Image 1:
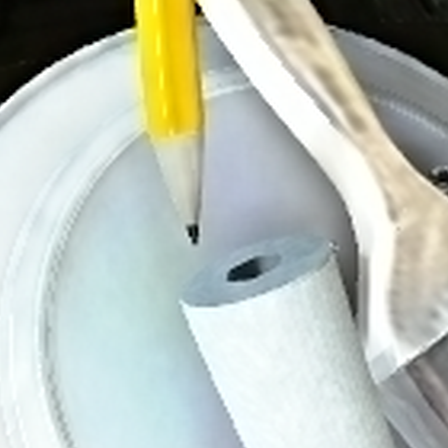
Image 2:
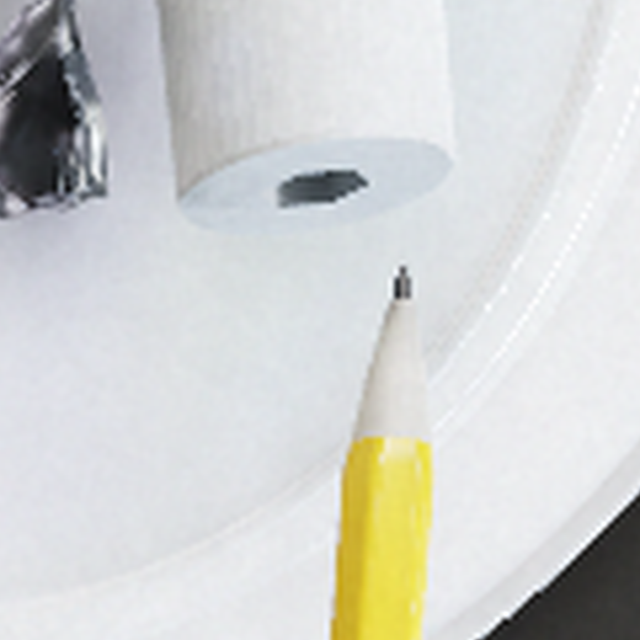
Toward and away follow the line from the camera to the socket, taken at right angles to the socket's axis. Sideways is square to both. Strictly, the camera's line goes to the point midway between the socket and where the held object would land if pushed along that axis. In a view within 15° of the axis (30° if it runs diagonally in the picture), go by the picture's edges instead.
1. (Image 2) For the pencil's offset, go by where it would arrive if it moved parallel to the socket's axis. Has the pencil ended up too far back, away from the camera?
Yes

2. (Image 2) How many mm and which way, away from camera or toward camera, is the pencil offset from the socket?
2 mm away from the camera.

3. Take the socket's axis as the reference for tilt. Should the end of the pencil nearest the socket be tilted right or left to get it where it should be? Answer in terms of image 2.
left

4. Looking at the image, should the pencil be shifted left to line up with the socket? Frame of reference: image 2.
Yes

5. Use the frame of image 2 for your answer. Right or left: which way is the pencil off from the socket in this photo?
It's off to the right.

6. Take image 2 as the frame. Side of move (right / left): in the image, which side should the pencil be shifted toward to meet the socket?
Left
